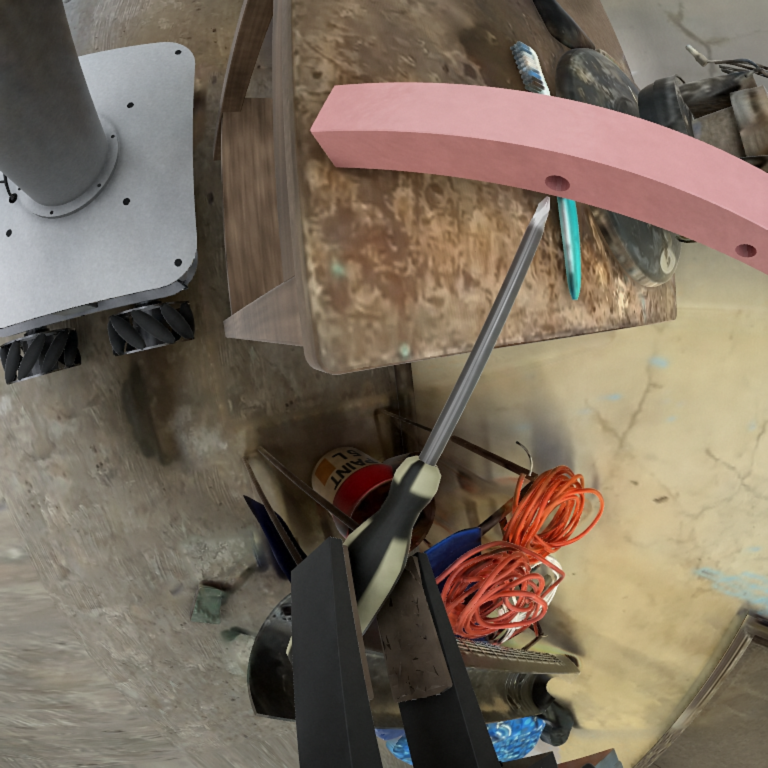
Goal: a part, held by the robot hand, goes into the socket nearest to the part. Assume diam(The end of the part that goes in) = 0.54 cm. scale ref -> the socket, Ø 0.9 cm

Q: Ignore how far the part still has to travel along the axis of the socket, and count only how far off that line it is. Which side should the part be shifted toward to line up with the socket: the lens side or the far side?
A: the far side
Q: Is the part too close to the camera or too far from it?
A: Too close
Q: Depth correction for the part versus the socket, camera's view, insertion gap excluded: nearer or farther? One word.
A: farther
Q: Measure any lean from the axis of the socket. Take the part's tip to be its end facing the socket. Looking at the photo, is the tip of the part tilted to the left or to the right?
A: To the right.
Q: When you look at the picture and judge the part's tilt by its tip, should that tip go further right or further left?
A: The tip should go further left.
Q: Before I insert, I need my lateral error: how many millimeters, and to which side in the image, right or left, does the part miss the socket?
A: 2.3 mm, left
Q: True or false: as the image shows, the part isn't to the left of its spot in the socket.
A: False
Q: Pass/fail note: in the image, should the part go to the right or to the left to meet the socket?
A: To the right
